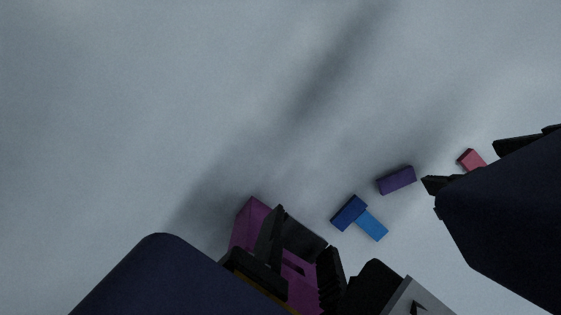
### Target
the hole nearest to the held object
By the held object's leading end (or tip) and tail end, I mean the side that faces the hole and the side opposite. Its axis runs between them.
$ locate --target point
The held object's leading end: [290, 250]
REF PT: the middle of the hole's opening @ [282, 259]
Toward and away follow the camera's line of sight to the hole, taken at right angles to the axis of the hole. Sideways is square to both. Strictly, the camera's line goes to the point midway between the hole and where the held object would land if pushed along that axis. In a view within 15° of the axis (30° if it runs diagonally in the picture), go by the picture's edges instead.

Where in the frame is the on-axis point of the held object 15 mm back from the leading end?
[304, 233]
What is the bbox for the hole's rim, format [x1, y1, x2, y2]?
[258, 241, 305, 277]
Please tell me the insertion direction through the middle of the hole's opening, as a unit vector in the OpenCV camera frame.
[-0.61, 0.78, 0.12]
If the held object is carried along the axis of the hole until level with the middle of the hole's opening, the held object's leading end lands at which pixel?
[276, 267]
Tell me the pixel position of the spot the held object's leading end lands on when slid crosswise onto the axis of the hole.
[295, 243]
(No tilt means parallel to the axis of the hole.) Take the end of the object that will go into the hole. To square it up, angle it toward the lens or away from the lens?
Away from the lens
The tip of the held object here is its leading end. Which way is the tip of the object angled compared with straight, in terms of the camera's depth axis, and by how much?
Toward the camera, 9°
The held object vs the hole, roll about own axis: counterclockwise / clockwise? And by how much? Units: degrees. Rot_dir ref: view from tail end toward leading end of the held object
counterclockwise, 13°
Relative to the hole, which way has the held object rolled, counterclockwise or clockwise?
counterclockwise
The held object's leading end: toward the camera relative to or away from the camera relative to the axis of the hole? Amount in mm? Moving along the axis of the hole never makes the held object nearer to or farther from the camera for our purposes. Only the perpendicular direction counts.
toward, 15.1 mm
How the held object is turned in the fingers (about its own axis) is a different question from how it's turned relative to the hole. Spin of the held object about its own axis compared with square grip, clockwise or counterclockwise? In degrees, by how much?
counterclockwise, 15°
